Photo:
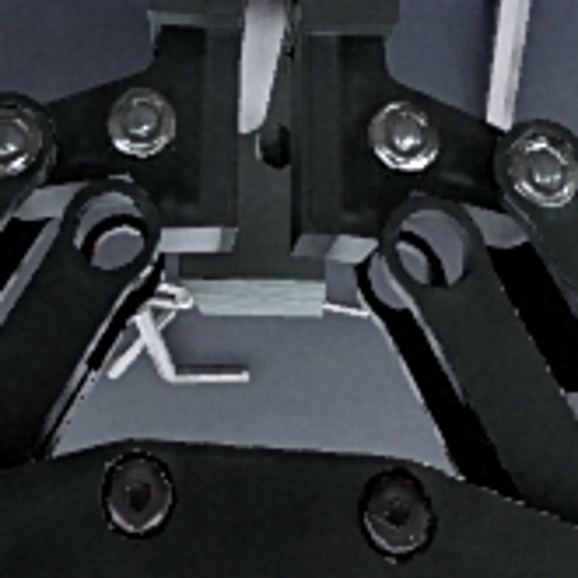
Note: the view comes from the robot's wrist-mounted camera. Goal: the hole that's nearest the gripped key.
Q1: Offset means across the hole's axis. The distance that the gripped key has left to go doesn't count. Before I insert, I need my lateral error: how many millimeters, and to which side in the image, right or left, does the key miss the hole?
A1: 3.9 mm, left
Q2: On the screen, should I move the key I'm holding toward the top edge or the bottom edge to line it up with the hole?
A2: top
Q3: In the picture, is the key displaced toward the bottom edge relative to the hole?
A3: Yes
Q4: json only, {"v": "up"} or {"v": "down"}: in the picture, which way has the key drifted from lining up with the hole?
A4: {"v": "down"}
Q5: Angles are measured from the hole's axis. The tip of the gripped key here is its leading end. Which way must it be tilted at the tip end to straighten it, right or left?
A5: right
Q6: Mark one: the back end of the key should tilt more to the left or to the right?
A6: left
